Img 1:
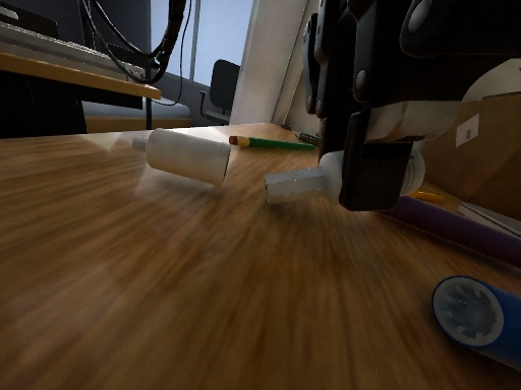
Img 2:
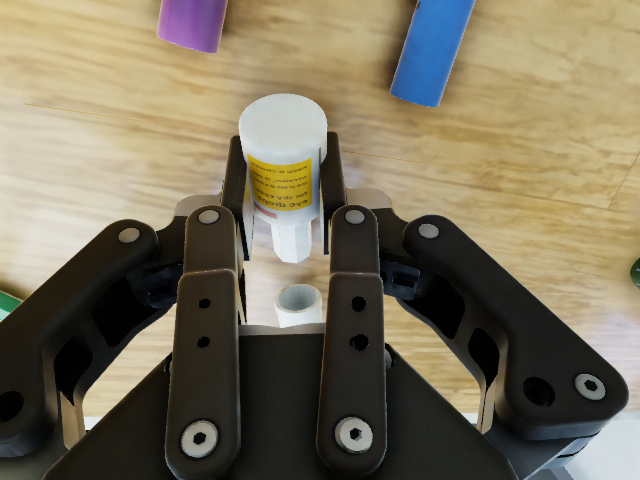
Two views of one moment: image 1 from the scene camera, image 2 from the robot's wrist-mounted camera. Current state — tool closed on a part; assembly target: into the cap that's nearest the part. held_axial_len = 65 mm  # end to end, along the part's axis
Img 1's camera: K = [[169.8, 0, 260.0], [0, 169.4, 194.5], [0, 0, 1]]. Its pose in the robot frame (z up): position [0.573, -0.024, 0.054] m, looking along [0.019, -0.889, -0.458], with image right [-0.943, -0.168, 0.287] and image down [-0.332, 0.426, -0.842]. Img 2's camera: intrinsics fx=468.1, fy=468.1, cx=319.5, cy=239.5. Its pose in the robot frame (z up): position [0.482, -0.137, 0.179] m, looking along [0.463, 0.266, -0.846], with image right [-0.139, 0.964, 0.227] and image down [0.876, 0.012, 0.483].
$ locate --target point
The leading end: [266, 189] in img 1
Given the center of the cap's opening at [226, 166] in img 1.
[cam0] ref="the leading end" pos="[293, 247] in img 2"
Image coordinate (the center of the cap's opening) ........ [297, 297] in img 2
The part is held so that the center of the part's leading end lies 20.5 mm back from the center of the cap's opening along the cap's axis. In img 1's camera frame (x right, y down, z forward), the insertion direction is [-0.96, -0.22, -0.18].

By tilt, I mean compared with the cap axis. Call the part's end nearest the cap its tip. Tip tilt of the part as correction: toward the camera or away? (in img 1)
As correction, the tip should be tilted 9° toward the camera.

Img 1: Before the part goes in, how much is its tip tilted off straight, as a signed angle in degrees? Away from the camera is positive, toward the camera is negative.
+9°

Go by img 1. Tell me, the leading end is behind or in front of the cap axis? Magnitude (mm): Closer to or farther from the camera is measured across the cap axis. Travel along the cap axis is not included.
1 mm behind

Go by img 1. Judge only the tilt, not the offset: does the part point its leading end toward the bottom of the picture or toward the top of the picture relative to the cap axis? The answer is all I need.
down

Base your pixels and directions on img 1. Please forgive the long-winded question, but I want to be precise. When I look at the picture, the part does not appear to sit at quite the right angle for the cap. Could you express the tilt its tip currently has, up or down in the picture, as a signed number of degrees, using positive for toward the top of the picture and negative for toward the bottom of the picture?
-22°

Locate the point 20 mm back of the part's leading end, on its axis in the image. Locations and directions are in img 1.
[307, 183]

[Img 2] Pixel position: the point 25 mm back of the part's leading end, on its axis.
[289, 208]

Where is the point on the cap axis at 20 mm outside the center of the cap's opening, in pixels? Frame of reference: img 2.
[291, 257]

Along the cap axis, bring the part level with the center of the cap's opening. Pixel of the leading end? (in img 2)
[298, 288]

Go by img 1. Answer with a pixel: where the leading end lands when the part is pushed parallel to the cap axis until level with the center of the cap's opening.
[223, 179]

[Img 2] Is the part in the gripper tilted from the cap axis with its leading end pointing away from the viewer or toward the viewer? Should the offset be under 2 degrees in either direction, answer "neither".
away

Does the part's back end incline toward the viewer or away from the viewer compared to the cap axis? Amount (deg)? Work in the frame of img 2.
24 degrees toward

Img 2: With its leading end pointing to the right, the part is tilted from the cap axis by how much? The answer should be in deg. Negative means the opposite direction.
-2

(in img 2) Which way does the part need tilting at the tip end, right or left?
Right
